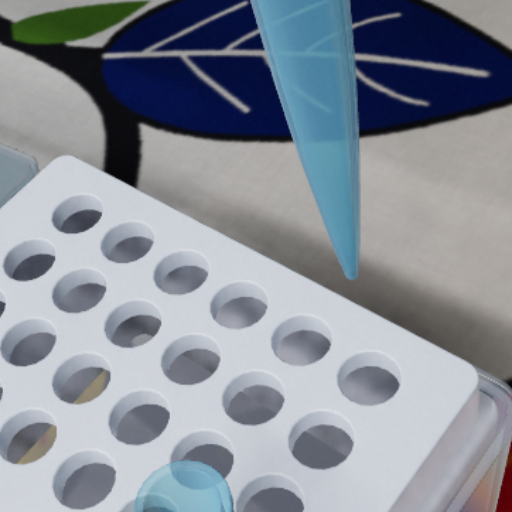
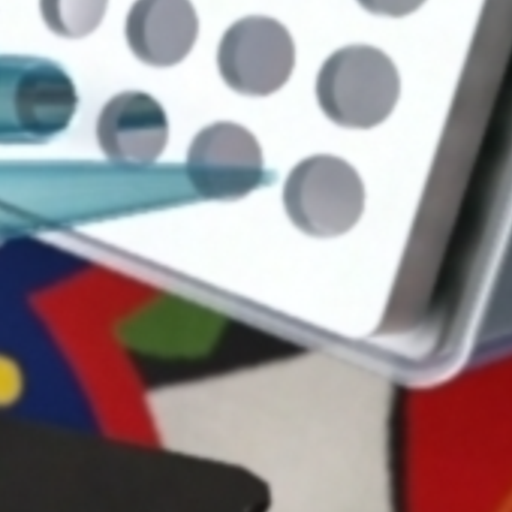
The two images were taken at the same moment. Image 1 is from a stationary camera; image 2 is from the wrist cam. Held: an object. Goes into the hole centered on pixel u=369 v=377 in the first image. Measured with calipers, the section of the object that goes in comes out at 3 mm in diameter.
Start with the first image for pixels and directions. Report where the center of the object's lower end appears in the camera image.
(351, 273)
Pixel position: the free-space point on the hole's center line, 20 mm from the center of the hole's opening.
(362, 282)
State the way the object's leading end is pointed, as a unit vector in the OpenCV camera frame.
[0.19, 0.42, 0.89]
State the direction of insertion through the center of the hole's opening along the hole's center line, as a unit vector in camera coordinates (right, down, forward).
[0.15, 0.60, 0.78]
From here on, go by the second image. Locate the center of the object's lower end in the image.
(272, 176)
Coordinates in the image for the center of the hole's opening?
(323, 196)
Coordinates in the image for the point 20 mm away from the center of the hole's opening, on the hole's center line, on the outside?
(223, 203)
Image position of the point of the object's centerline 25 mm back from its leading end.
(68, 193)
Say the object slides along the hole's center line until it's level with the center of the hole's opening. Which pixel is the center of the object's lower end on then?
(355, 172)
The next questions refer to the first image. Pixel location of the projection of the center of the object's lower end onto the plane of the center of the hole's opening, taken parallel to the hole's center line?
(358, 353)
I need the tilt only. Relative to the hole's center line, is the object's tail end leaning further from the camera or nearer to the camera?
Nearer
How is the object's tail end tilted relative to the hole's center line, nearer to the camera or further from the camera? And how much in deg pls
Nearer, 12 degrees
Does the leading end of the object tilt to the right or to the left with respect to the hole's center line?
Right
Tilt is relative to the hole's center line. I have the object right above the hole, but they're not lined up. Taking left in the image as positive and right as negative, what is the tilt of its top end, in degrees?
2°
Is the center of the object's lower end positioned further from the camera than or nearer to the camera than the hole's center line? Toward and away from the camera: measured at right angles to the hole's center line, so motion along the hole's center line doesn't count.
Further
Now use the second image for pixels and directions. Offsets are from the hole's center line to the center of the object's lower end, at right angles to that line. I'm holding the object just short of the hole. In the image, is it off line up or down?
up
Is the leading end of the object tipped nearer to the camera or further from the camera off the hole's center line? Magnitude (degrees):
Nearer, 12 degrees
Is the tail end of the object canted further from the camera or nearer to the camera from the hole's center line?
Further
